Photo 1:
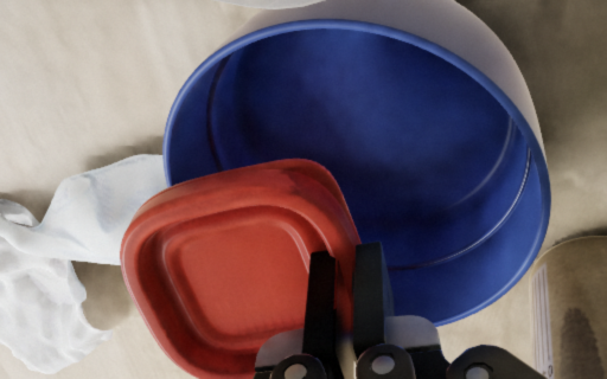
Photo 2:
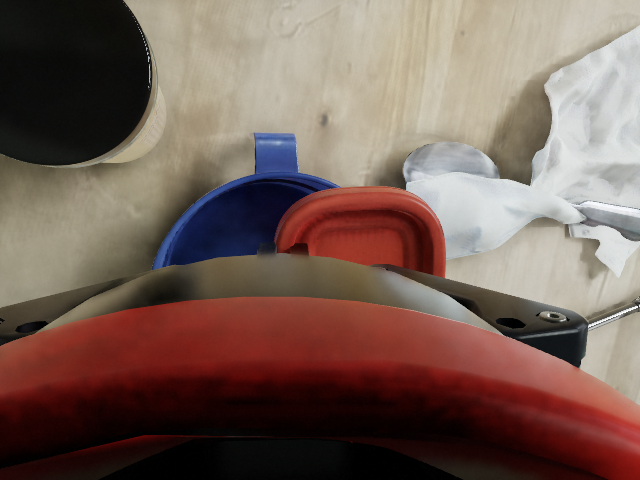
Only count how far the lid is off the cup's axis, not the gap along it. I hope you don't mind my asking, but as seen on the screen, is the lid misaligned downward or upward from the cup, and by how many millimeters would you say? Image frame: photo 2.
Upward, 13 mm

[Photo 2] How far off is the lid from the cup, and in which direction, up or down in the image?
13 mm up

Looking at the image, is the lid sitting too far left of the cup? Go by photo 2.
No

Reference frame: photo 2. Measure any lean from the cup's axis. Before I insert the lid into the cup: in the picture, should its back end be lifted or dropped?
Lifted

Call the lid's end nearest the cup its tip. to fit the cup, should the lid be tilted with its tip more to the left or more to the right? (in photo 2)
left
